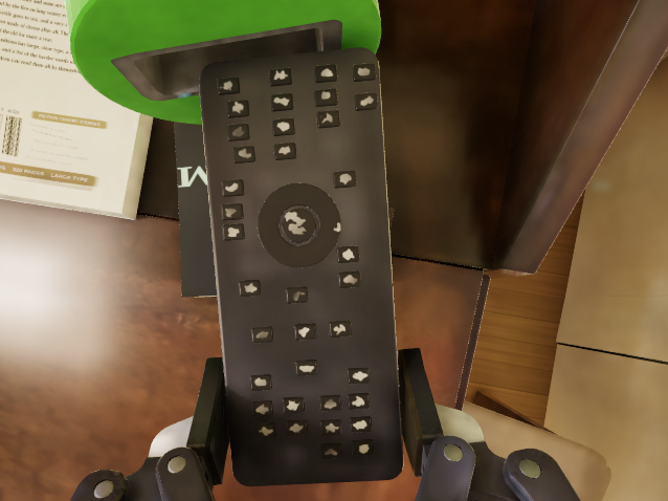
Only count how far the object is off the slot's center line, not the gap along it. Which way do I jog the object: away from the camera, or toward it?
toward

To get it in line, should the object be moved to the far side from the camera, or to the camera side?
To the camera side, 1.5 mm.

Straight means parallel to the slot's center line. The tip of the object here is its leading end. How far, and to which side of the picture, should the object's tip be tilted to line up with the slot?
4° to the left

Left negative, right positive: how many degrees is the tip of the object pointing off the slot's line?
4°

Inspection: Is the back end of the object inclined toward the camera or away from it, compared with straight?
The back end is inclined 5° away from the camera.

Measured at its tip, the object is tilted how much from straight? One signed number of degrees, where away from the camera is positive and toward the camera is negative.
-5°

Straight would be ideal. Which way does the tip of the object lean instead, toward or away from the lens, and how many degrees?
Toward the lens, 5°

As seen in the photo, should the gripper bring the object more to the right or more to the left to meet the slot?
It should bring it more to the left.

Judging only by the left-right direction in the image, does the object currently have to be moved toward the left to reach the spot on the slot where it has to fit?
Yes

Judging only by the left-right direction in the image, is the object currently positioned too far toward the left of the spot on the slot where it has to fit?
No
